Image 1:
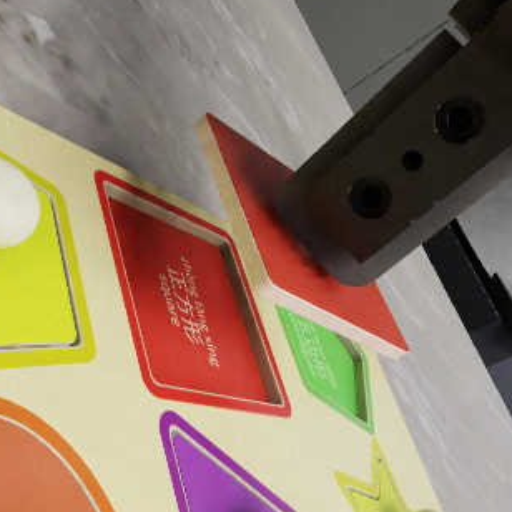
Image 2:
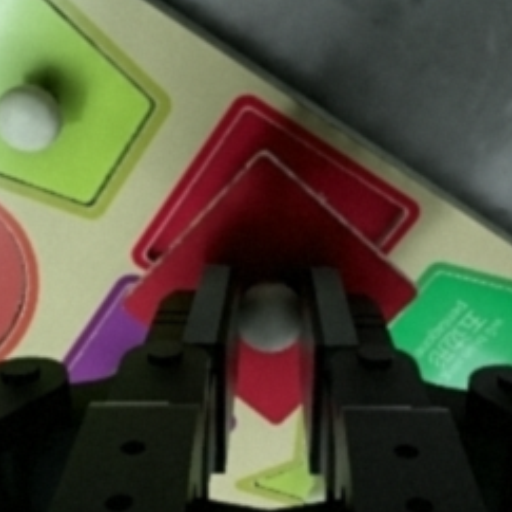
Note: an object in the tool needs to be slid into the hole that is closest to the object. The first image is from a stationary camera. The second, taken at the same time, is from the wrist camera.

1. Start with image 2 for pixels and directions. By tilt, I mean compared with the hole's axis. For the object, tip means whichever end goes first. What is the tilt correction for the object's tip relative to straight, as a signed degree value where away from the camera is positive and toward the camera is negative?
-6°

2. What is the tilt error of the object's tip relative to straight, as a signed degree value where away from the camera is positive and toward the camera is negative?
+6°

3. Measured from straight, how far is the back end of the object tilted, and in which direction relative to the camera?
6°, toward the camera

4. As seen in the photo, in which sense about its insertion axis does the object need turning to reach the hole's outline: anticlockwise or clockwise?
anticlockwise

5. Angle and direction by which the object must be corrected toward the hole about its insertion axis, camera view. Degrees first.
8° counterclockwise

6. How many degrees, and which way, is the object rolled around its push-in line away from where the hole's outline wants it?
8° clockwise.
